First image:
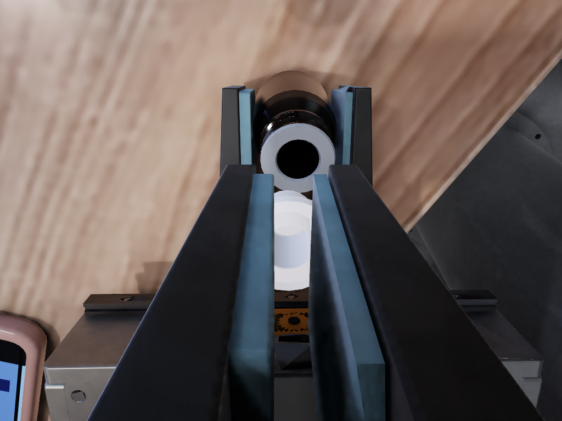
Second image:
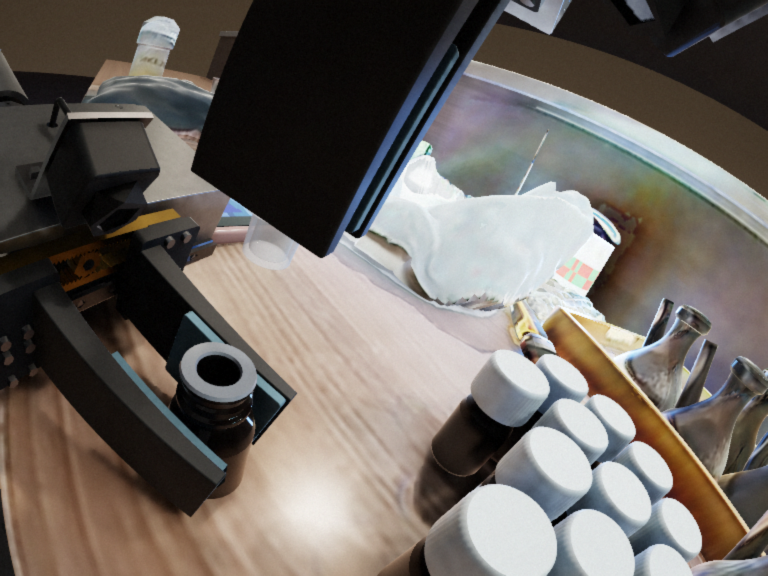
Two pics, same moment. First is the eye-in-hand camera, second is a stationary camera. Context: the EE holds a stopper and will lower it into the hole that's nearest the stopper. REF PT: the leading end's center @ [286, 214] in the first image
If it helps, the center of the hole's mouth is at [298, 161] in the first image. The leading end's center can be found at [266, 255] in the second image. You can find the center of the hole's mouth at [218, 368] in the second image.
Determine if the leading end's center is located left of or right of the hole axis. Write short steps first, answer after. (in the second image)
Leading end at [266, 255], hole at [218, 368]
Gap along the axis ≈ 30.6 mm
Pushed straight in, it lands at [237, 366]
Its miss has a component of 17.6 px right
Scale that way ≈ 4.14 px/mm
Offset = 17.6 / 4.14 = 4.3 mm
So: right
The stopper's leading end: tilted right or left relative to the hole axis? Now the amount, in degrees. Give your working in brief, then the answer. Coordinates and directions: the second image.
Leading end at [266, 255]
10 mm back along its center line: [283, 211]
If it were straight, that would be at [280, 209]
The difference has a component of 3.5 px right
At about 5.31 px/mm, that's 3.5 / 5.31 = 0.7 mm
Its rear end leans asin(0.7 / 10) = 4° that way, so its leading end points left
So: left, 4 deg
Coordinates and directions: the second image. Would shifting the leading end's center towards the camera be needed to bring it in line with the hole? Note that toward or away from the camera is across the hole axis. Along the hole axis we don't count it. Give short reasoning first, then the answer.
The second image: leading end at [266, 255], hole at [218, 368]
The first image: leading end at [286, 214], hole at [298, 161]
Let g be the gap along the axis, d the offset away from the second image's camera, and s the offset to the right in the second image
s ≈ 4.3 mm
In the second image it looks 23.1 mm out along the axis: 0.71 g + 0.7 d - 0.02 s = 23.1
In the first image it looks -3.4 mm across the axis (right is positive): -0.93 d - 0.37 s = -3.4
Solving: g = 30.7 mm, d = 1.9 mm
So: yes
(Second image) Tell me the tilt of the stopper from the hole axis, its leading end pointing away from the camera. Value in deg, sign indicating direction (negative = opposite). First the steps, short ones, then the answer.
Leading end at [266, 255]
10 mm back along its center line: [283, 211]
If it were straight, that would be at [280, 209]
The difference has a component of 0.5 px towards the camera
At about 1.76 px/mm, that's 0.5 / 1.76 = 0.3 mm
Its rear end leans asin(0.3 / 10) = 2° that way, so its leading end points away from the camera
So: 2
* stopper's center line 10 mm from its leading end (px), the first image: [288, 241]
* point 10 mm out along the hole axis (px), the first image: [300, 178]
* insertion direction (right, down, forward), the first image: [-0.02, -0.51, 0.86]
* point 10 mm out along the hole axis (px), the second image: [225, 336]
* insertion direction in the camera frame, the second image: [-0.39, 0.82, 0.41]
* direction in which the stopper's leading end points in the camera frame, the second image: [-0.46, 0.79, 0.41]
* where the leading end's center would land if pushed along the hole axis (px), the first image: [282, 151]
